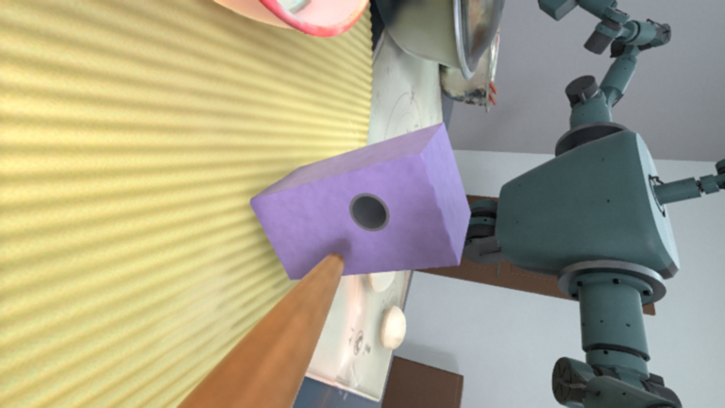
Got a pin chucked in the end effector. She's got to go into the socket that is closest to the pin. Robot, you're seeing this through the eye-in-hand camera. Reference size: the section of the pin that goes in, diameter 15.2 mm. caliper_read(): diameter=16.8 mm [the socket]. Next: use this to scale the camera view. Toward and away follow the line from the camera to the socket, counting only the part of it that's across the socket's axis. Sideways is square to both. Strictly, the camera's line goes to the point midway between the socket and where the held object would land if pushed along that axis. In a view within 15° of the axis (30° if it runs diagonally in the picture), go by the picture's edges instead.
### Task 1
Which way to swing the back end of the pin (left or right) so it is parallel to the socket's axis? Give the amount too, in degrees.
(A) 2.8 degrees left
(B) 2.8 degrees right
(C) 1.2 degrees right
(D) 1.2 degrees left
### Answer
A
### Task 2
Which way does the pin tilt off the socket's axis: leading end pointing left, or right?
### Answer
Left
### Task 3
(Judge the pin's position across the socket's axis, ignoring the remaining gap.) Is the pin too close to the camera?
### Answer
No.
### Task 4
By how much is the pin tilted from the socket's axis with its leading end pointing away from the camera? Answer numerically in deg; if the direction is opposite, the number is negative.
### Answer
7.0
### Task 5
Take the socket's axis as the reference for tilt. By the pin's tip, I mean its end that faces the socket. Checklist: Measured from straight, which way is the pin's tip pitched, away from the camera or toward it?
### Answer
The tip is pitched 7.0° away from the camera.
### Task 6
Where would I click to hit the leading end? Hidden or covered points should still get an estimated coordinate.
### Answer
(336, 260)
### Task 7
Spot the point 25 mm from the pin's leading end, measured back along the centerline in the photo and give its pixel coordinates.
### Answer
(309, 301)
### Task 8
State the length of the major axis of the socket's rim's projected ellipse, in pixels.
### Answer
36
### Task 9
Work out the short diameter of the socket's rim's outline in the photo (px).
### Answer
29
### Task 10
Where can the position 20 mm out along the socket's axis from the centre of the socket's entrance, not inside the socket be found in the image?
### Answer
(351, 235)
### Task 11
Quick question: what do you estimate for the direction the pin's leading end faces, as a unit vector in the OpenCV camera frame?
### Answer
[0.28, -0.38, 0.88]
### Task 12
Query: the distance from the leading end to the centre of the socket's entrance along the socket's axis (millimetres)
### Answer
30.1
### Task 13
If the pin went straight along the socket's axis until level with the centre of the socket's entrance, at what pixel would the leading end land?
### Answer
(364, 223)
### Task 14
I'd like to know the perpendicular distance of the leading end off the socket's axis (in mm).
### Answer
7.0
